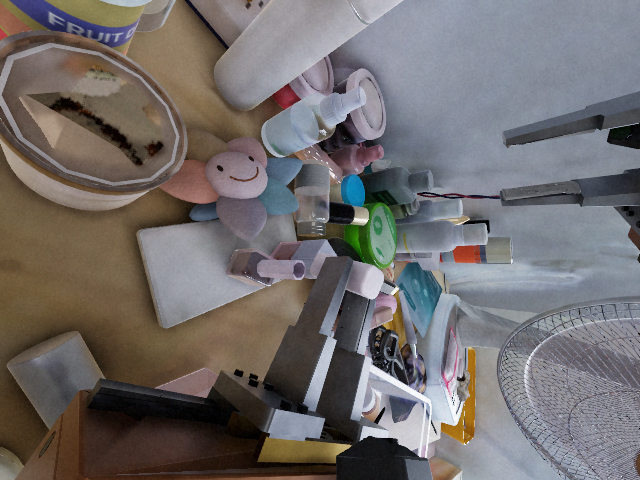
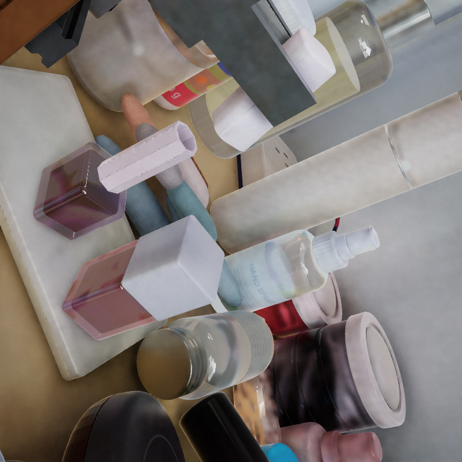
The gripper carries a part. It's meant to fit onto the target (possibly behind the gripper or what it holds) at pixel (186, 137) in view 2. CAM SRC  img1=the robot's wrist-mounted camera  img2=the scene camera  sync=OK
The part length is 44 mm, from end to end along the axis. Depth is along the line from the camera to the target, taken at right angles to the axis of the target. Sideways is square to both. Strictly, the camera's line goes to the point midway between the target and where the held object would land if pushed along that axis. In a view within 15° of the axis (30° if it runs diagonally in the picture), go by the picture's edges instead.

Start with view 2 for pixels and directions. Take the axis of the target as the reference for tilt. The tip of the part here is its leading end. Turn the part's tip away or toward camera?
toward
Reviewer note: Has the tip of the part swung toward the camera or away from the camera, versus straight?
The tip has swung 4° away from the camera.
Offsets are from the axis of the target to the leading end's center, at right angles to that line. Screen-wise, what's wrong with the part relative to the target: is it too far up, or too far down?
It's too far down on the screen.
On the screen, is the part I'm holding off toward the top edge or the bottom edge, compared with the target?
bottom
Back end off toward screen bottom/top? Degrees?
Toward screen top, 14°
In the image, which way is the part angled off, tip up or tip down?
Tip down
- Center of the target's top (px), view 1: [299, 270]
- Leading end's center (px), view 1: [321, 266]
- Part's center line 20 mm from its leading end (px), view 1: [342, 272]
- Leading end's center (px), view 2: [228, 131]
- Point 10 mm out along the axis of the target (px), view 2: [207, 126]
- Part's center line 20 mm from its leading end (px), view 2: [267, 96]
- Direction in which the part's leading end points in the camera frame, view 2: [-0.68, 0.51, 0.52]
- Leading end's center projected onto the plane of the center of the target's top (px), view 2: [193, 149]
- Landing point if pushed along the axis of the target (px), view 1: [303, 265]
